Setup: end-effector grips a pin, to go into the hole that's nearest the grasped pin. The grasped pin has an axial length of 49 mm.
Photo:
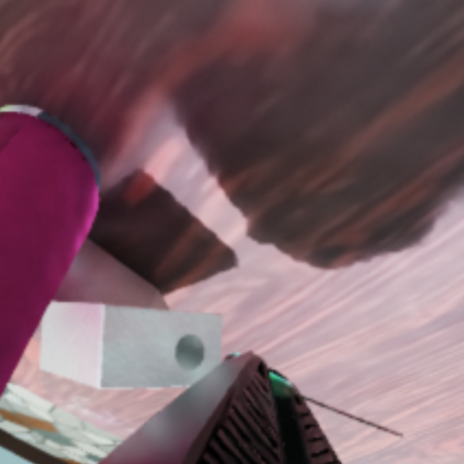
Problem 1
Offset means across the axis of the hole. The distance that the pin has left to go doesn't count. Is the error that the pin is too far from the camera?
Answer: Yes

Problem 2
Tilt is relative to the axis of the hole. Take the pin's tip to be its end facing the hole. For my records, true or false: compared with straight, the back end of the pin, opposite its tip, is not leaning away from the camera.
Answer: True

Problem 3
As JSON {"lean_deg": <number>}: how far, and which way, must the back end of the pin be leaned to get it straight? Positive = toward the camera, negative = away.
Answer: {"lean_deg": -6}

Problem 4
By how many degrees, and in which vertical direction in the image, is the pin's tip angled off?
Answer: 11° up

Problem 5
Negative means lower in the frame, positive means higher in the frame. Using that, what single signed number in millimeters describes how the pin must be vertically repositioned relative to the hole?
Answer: +2.0 mm

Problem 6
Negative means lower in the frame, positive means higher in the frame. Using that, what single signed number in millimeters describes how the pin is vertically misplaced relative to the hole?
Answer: -2.0 mm
